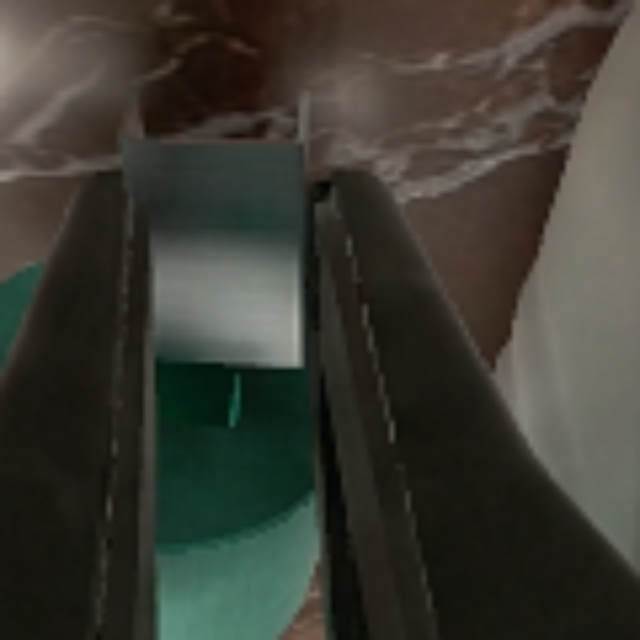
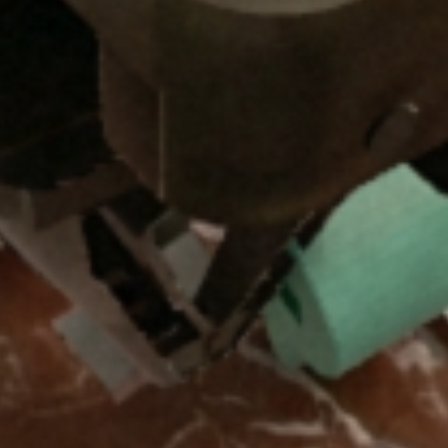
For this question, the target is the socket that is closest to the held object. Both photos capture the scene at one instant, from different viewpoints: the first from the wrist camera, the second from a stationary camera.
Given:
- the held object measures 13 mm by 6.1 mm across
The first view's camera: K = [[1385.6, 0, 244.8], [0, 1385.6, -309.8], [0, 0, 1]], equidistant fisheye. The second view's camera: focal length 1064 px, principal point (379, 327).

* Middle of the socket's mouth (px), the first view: (148, 382)
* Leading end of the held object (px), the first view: (229, 336)
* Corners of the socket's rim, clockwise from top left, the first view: (65, 335), (240, 358), (236, 428), (51, 405)
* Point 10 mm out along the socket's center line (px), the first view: (157, 301)
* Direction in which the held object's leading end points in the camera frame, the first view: [0.04, 0.94, 0.35]
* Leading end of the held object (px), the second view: (215, 267)
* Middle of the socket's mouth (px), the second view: (273, 276)
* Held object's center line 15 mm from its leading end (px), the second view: (132, 329)
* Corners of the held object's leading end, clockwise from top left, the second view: (185, 227), (243, 290), (244, 307), (188, 246)
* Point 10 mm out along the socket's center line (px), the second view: (213, 310)
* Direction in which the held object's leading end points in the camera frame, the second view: [0.73, -0.60, 0.33]
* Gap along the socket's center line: 0.62 cm
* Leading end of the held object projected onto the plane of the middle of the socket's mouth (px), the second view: (251, 248)
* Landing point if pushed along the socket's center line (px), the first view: (221, 384)
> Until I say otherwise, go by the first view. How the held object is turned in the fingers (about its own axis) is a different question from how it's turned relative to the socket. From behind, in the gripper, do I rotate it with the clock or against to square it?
against
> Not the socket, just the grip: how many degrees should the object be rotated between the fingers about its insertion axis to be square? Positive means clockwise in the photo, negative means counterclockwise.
-8°
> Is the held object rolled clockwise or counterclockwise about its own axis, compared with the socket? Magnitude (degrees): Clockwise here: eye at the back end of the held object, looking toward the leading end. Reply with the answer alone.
2 degrees clockwise
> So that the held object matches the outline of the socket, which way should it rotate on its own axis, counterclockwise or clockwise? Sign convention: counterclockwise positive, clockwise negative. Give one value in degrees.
+2
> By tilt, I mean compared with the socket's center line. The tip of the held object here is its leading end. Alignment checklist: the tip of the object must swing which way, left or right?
left
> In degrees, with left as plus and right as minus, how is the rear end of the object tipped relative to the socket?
+9°
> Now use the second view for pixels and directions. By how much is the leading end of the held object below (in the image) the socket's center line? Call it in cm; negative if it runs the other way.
-0.52
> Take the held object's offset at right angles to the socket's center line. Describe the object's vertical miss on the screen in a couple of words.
Too far up
